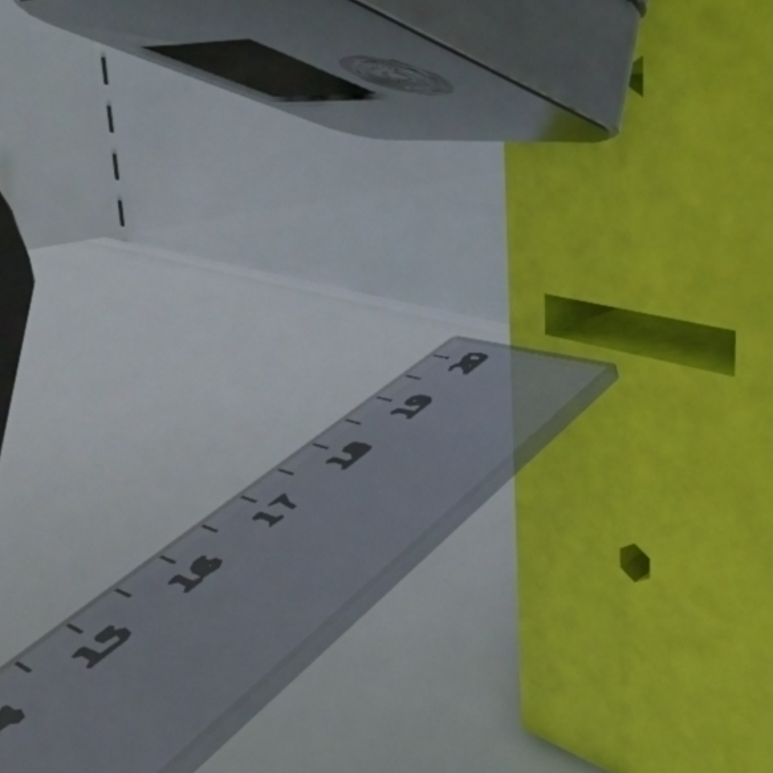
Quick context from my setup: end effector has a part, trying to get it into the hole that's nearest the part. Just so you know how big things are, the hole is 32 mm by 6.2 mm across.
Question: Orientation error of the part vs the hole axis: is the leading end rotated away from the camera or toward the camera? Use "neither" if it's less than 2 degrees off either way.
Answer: Toward
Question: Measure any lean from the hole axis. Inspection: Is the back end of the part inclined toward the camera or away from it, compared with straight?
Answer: The back end is inclined 7° away from the camera.
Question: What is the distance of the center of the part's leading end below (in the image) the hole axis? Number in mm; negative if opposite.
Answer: -2.2
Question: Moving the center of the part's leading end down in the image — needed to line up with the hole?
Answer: Yes
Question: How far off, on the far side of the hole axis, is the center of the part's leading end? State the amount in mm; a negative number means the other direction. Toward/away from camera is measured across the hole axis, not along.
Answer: +3.7
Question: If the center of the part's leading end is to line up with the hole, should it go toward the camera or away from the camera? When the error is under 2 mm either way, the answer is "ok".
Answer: Toward
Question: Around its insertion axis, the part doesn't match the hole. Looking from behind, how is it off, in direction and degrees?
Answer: Counter-clockwise by 3°
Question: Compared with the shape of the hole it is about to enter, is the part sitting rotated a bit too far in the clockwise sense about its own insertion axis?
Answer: No
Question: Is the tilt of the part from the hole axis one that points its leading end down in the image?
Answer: No
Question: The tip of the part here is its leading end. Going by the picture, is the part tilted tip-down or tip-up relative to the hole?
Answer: tip-up
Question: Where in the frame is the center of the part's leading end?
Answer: (533, 354)
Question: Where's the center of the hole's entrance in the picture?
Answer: (634, 332)
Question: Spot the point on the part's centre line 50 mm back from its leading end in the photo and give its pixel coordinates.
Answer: (192, 632)
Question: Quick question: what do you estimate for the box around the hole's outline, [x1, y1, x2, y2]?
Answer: [544, 293, 735, 377]
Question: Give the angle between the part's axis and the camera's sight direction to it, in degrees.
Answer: 53 degrees
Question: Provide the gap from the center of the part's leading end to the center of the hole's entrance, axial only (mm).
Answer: 15.6 mm
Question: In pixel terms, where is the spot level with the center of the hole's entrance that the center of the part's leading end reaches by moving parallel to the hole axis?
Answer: (608, 325)
